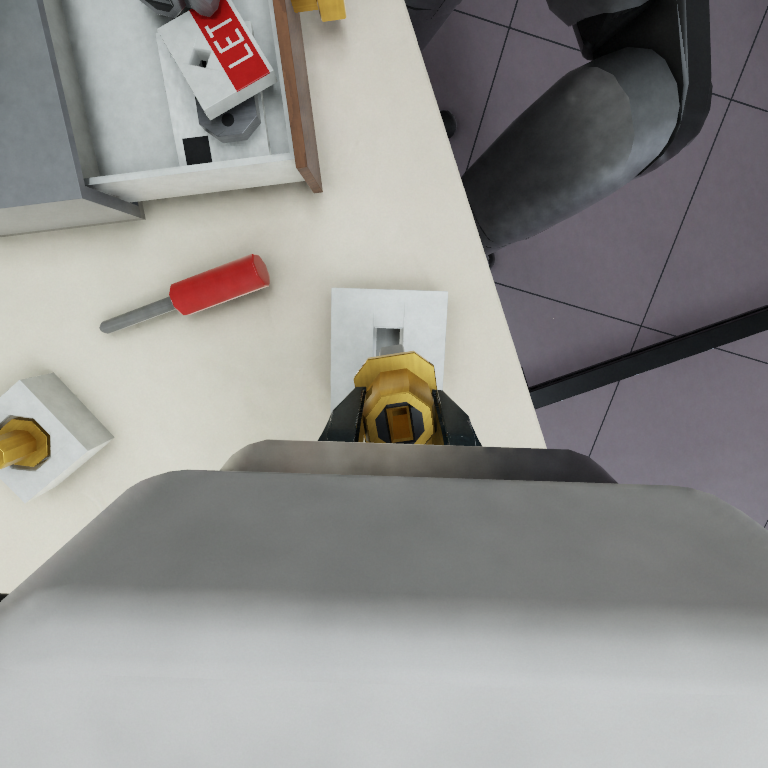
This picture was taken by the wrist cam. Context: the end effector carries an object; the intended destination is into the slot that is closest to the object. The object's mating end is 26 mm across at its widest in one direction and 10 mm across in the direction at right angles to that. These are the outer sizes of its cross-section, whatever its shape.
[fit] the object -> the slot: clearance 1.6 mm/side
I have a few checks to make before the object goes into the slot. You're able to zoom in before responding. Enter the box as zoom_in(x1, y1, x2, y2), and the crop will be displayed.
zoom_in(330, 280, 510, 460)
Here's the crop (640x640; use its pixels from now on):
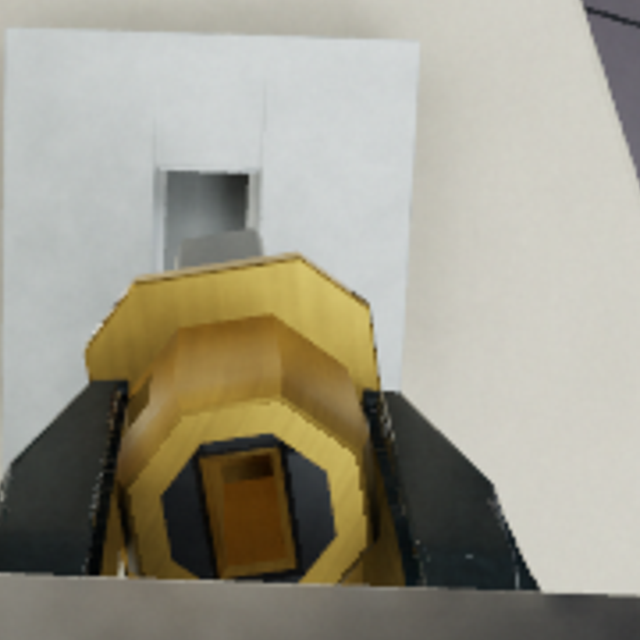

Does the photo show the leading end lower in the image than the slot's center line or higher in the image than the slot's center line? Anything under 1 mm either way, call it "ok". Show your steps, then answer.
Leading end at (234, 338), slot at (204, 277)
Gap along the axis ≈ 31.1 mm
Pushed straight in, it lands at (230, 300)
Its miss has a component of 22.9 px down in the image
Scale that way ≈ 7.17 px/mm
Offset = 22.9 / 7.17 = 3.2 mm
Answer: lower

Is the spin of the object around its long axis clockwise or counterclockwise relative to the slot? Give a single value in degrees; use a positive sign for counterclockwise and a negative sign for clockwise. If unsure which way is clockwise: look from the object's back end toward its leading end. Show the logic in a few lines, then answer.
Across its leading end, its midline runs from (193, 344) to (276, 332)
Matched to the slot, that would run from (192, 337) to (276, 339)
So it's rolled about 11° counterclockwise
Answer: +11

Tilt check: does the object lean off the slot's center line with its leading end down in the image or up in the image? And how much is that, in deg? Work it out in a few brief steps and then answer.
Leading end at (234, 338)
50 mm back along its center line: (246, 486)
If it were straight, that would be at (245, 436)
The difference has a component of 50.6 px down in the image
At about 11.11 px/mm, that's 50.6 / 11.11 = 4.6 mm
Its back end leans asin(4.6 / 50) = 5° that way, so its leading end points up in the image
Answer: 5 degrees up

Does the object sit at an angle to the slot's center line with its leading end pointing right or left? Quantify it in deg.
0 degrees
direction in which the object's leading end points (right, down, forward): [0.01, -0.28, 0.96]
